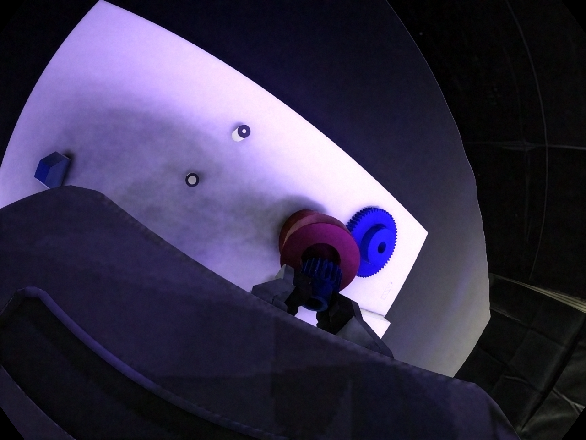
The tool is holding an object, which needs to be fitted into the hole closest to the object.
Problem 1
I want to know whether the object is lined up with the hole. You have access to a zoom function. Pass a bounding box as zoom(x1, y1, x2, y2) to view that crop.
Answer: zoom(280, 200, 400, 320)
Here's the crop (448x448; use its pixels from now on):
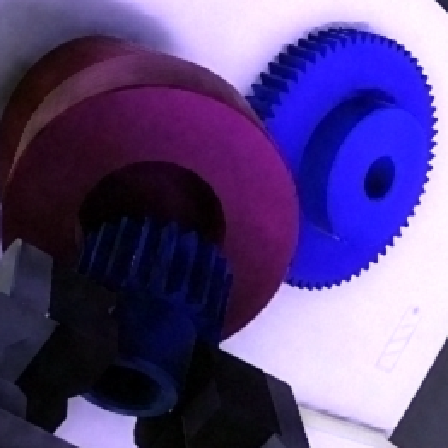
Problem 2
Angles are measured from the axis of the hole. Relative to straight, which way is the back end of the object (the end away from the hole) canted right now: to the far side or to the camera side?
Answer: Far side
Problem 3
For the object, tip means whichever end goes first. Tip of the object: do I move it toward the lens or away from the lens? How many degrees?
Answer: Away from the lens, 26°
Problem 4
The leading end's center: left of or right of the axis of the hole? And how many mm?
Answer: right, 0.1 mm
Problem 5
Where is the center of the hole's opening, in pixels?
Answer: (150, 232)
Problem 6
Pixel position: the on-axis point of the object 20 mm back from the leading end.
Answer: (123, 385)
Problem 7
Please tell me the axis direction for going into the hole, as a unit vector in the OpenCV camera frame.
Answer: [0.06, -0.21, 0.97]
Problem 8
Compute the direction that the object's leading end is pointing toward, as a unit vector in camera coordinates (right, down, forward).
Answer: [0.29, -0.63, 0.72]
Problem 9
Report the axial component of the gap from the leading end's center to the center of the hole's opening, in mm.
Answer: 13.1 mm
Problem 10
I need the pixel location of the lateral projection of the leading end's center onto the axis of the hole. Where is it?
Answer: (155, 267)
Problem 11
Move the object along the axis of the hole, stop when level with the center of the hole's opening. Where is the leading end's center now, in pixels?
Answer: (151, 233)
